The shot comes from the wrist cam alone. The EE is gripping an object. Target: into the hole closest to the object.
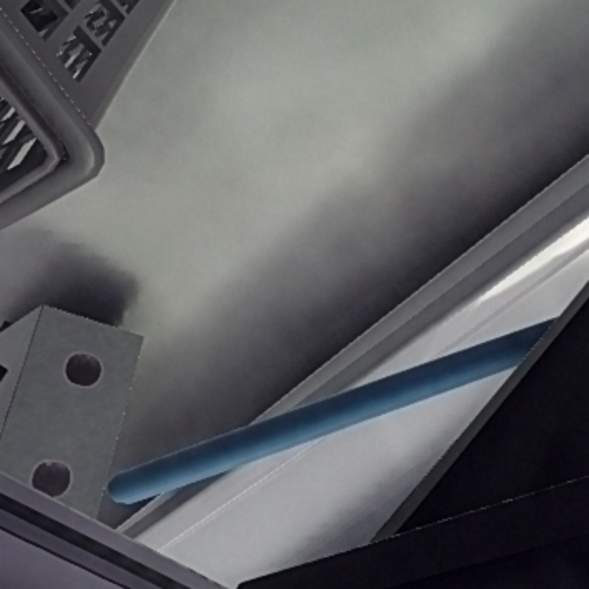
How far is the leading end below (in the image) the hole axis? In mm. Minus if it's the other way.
+8.5
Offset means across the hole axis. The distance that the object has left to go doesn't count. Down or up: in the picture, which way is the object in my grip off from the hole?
down
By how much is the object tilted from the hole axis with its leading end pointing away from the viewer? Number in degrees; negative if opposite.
-6
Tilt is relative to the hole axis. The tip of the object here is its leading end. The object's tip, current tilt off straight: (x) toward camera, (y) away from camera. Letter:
x
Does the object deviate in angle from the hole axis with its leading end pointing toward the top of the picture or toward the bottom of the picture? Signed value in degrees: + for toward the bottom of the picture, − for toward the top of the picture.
0
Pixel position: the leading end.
(123, 488)
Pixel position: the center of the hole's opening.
(51, 479)
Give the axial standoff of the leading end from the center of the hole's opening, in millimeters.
35.6
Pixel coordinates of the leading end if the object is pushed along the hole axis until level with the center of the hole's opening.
(60, 510)
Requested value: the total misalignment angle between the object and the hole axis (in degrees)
6
